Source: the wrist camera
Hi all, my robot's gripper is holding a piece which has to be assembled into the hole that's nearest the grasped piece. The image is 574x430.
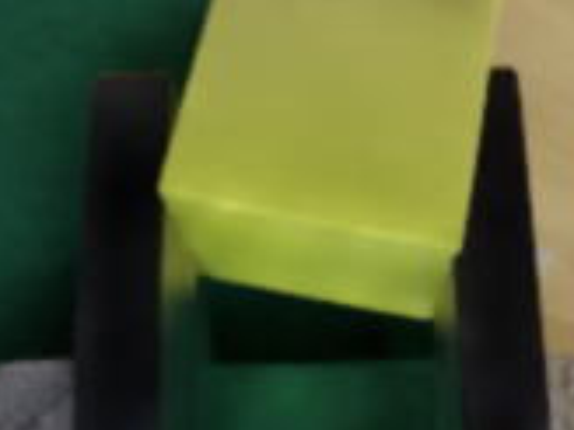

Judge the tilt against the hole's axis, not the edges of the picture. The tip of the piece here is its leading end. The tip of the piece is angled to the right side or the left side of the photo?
It is angled to the right side.

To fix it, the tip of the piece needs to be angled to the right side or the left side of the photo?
It needs to be angled to the left side.

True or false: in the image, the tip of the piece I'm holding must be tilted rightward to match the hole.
False

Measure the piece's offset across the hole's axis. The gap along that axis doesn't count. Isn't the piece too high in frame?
Yes

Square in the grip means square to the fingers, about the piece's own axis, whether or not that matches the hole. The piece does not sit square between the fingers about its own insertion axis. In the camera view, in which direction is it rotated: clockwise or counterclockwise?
Clockwise

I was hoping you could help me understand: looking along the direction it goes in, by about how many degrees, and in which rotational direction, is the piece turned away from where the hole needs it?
17° clockwise

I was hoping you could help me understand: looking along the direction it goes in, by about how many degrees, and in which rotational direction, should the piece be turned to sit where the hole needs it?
17° counterclockwise

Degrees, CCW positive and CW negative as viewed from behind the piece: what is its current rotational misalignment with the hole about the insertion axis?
-17°
